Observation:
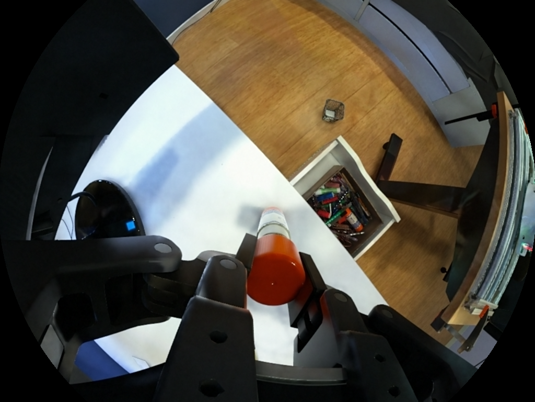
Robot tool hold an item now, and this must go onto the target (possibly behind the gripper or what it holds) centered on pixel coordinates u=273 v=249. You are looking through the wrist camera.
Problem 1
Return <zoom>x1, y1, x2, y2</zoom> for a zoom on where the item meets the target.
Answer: <zoom>230, 200, 330, 300</zoom>
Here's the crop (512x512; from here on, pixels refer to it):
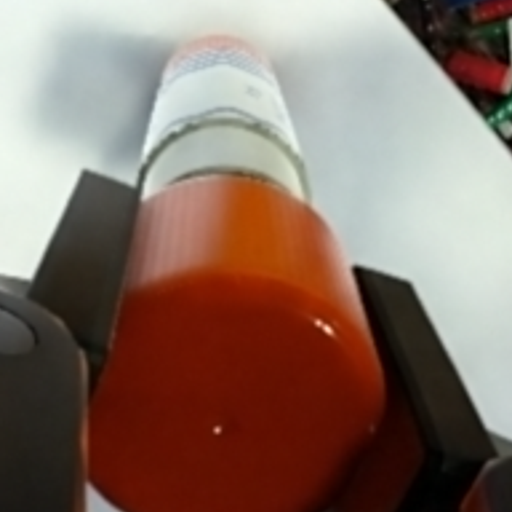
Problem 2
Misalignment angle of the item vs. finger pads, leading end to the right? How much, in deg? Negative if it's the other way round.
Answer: 1
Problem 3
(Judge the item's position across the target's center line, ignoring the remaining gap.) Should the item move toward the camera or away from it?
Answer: away
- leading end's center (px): (221, 298)
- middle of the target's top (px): (224, 252)
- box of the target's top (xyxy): [132, 164, 314, 333]
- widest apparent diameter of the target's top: 183 px
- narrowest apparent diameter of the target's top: 166 px
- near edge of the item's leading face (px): (218, 174)
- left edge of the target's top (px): (132, 254)
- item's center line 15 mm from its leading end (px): (222, 369)
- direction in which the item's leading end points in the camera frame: [0.02, -0.13, 0.99]
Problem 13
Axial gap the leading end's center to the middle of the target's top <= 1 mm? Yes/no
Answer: no
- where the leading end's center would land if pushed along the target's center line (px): (219, 220)
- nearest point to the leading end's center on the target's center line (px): (226, 336)
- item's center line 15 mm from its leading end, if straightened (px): (223, 368)
